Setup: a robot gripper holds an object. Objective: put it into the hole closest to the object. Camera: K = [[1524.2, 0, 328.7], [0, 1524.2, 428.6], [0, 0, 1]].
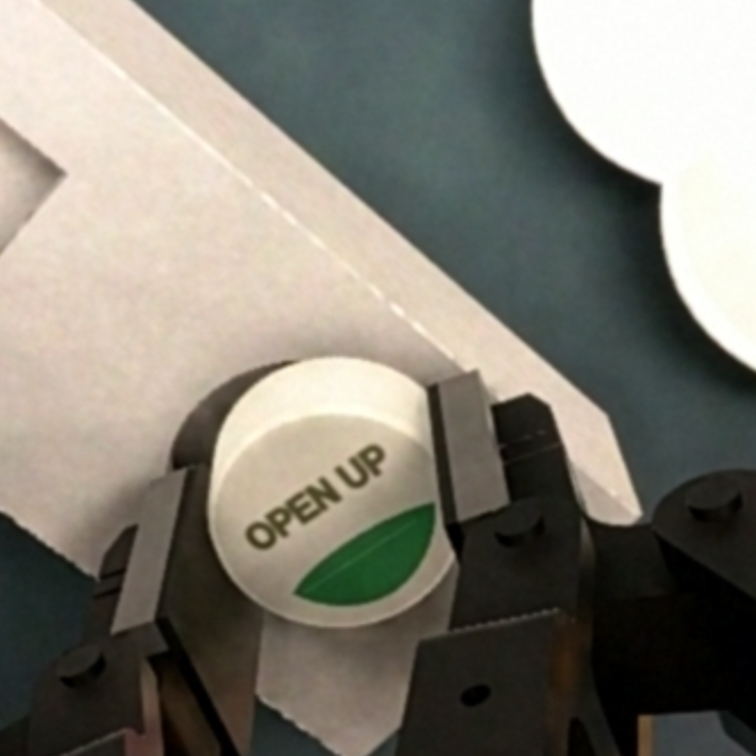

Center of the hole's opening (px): [305, 488]
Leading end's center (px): [337, 469]
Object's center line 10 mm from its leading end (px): [336, 507]
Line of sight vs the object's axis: 28°
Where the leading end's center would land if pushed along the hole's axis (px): [337, 457]

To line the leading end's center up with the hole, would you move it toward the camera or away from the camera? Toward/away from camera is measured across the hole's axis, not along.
Away

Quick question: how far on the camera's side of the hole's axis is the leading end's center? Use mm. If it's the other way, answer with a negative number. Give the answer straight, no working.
+5
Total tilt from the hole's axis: 1°
